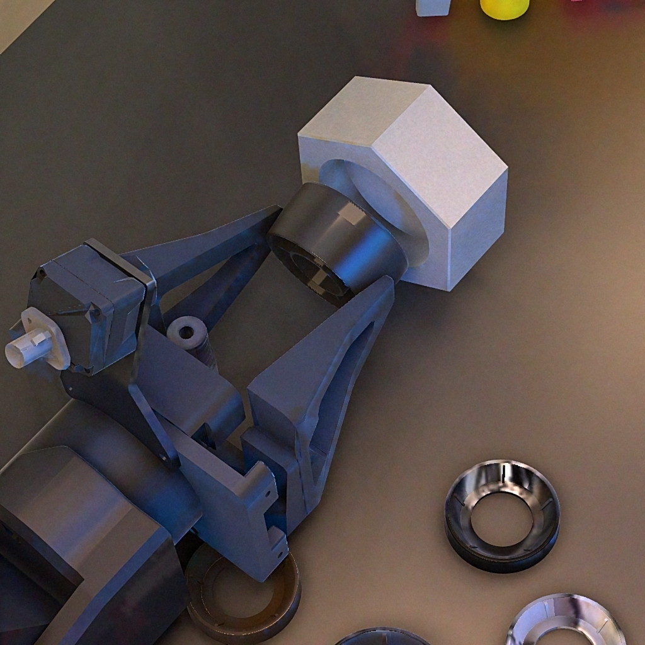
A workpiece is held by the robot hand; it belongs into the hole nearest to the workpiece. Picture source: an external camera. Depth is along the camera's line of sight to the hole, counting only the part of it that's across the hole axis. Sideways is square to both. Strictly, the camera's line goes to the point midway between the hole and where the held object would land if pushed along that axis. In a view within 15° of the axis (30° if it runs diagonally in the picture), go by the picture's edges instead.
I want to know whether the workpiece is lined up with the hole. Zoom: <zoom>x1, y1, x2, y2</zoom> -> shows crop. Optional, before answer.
<zoom>240, 70, 470, 300</zoom>
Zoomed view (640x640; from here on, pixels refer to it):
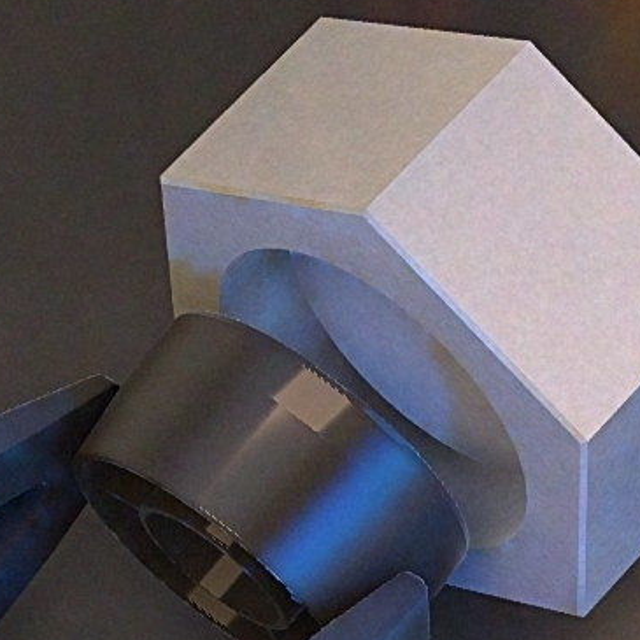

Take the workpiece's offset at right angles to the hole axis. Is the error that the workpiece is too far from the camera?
Yes

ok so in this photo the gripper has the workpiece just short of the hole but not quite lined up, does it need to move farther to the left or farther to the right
farther to the right

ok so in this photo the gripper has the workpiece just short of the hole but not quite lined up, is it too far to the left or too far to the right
too far to the left

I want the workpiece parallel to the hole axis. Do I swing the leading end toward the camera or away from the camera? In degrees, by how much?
Away, 10.1°

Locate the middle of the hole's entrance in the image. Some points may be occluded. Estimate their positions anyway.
(370, 401)

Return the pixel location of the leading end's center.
(323, 433)

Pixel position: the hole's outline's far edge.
(312, 461)

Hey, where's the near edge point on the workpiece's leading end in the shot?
(361, 397)

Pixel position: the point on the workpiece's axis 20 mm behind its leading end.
(224, 554)

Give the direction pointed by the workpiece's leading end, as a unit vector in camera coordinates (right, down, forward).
[0.62, -0.76, 0.21]

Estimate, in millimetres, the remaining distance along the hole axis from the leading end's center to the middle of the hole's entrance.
5.1 mm

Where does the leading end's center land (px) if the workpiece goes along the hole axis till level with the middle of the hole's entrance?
(349, 407)
